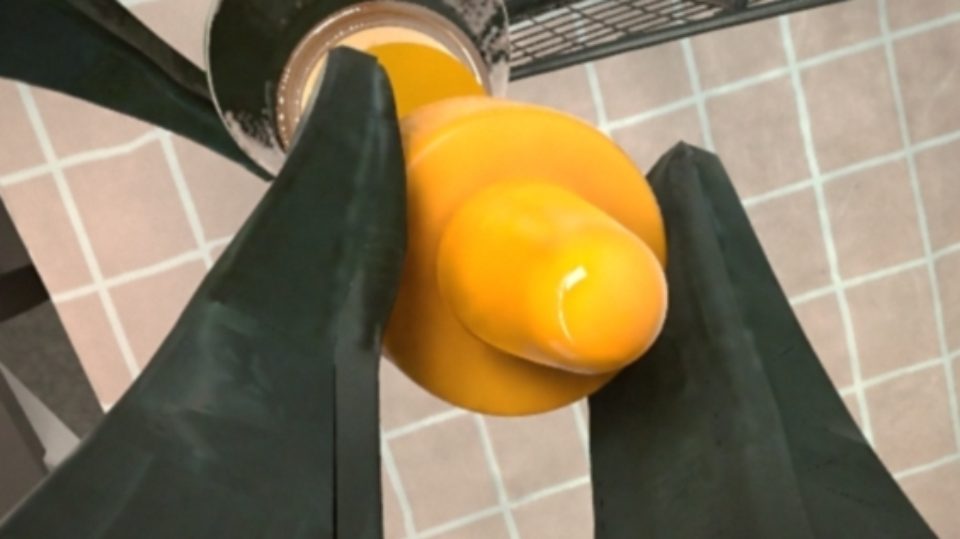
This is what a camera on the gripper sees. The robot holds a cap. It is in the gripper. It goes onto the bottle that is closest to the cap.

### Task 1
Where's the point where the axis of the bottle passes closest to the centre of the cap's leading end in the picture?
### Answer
(435, 204)
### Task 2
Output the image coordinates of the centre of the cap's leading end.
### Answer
(475, 242)
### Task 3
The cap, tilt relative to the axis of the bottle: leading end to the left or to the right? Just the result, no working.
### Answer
left
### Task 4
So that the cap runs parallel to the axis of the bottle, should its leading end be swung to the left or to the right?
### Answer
right
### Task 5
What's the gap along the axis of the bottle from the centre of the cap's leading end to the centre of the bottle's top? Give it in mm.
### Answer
Unclear from nearly end-on: about 19 to 37 mm. A side view would settle it.
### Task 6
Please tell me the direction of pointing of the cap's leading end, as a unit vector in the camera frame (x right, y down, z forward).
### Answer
[-0.23, -0.08, 0.97]
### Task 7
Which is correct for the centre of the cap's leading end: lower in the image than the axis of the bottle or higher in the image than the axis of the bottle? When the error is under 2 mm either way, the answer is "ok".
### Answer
lower
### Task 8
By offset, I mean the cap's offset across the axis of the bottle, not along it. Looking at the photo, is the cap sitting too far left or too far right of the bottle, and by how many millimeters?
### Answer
Too far right, 4.3 mm
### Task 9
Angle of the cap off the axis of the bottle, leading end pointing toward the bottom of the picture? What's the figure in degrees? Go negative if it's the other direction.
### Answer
10
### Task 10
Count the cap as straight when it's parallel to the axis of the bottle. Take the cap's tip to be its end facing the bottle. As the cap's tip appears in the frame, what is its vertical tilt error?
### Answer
Tip tilted down
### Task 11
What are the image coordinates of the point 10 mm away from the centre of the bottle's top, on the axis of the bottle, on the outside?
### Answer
(410, 154)
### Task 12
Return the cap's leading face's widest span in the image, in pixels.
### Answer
291
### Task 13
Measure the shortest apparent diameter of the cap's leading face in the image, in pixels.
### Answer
281
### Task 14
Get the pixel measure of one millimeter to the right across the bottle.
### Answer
7.5
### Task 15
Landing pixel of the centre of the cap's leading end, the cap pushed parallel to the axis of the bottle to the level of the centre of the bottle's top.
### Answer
(434, 169)
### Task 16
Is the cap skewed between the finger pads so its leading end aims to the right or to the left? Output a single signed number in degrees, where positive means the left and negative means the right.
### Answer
0
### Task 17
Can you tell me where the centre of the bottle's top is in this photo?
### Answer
(401, 137)
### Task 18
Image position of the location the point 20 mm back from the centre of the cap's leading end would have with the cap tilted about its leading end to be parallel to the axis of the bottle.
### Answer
(510, 303)
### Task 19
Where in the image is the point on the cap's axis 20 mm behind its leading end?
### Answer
(521, 265)
